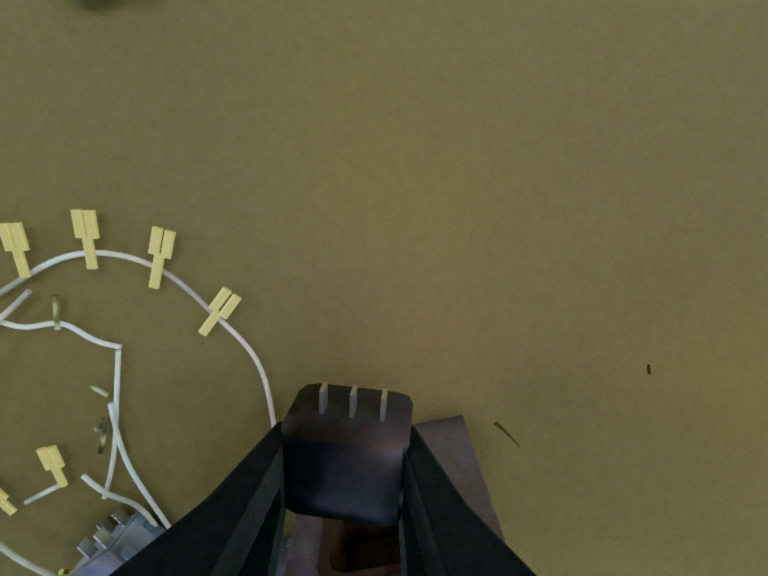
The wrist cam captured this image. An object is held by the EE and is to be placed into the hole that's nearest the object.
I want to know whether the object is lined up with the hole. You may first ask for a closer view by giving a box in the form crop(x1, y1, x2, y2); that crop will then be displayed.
crop(210, 266, 520, 576)
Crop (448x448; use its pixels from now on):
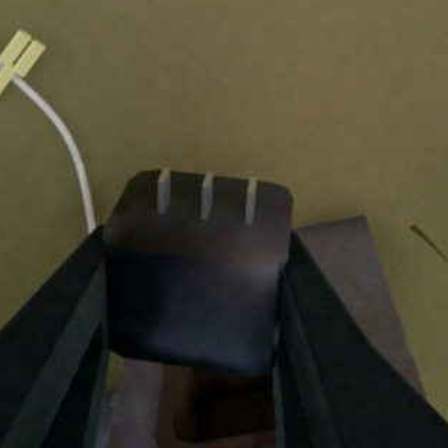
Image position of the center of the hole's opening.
(250, 379)
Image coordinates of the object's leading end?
(200, 314)
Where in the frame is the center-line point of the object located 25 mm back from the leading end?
(203, 192)
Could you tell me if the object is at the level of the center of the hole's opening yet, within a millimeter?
no
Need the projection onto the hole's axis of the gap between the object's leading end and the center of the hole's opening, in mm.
27 mm
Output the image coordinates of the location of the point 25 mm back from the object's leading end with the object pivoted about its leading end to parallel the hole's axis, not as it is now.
(164, 189)
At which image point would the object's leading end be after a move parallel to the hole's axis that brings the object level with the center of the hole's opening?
(233, 432)
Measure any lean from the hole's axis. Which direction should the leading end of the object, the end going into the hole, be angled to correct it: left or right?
right
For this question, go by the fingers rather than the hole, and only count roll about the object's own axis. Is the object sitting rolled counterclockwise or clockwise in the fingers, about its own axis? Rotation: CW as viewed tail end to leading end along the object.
clockwise
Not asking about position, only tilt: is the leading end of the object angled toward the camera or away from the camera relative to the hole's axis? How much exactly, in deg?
away, 6.8°
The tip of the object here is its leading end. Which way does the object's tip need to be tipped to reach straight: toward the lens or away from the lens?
Toward the lens, by 6.8°.
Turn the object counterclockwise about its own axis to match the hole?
yes
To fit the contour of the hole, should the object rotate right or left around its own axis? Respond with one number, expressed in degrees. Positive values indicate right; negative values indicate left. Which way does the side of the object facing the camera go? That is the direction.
+8.3
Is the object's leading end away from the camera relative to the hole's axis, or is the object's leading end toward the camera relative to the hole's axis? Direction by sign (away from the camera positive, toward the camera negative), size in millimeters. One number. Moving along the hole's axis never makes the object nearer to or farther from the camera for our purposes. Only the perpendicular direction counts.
-10
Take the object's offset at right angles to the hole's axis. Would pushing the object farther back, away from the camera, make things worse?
No
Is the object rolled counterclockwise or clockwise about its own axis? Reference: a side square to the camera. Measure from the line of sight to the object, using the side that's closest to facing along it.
clockwise
